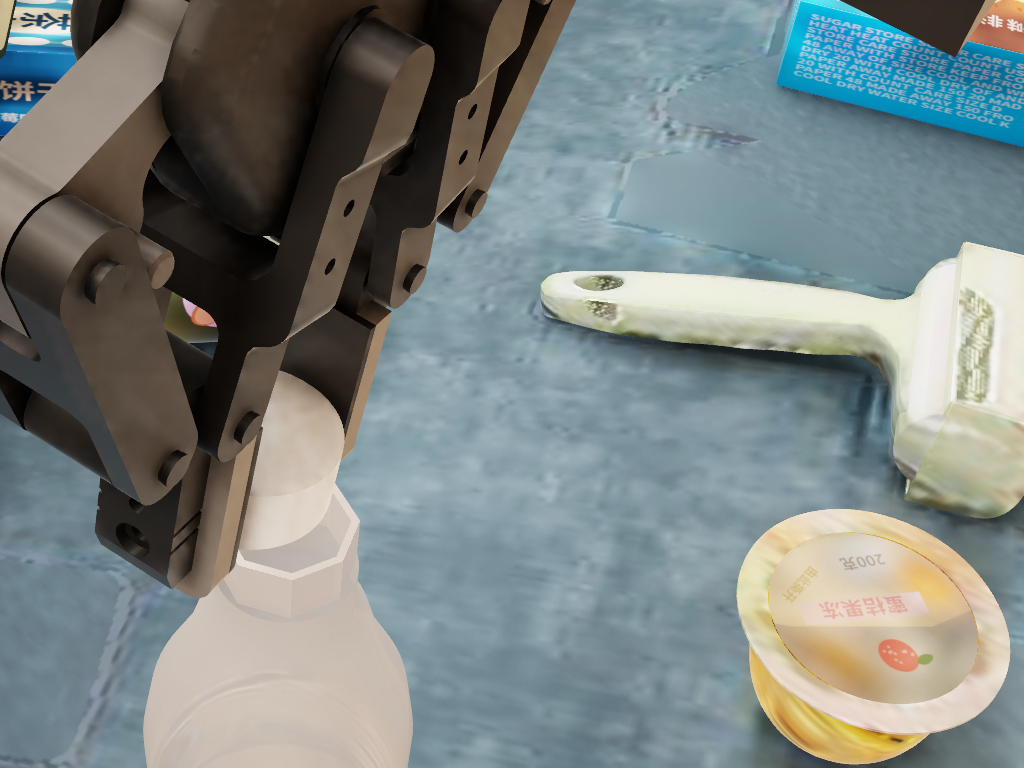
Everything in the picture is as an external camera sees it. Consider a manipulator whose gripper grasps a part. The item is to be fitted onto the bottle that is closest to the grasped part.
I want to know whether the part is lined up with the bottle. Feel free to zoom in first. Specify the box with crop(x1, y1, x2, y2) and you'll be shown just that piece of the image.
crop(10, 250, 420, 660)
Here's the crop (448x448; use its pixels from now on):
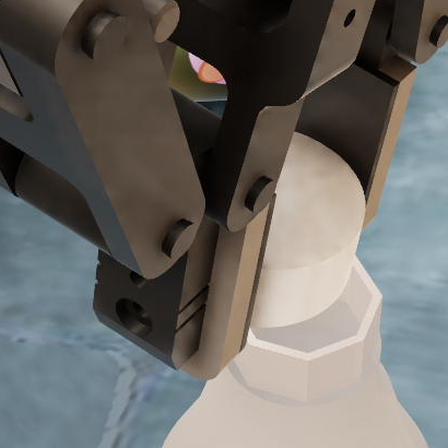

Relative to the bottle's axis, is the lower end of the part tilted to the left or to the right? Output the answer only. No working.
left

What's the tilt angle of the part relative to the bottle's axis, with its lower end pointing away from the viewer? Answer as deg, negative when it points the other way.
-1

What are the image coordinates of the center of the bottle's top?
[303, 298]

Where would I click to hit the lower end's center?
[254, 252]

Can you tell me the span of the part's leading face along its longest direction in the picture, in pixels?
197

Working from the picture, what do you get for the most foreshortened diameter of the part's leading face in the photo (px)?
142

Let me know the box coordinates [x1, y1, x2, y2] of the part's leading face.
[154, 183, 350, 327]

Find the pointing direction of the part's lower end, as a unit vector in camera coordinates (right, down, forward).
[-0.25, 0.72, 0.65]

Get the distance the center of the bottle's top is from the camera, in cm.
27.2 cm

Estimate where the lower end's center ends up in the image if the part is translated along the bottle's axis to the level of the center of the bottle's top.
[253, 295]
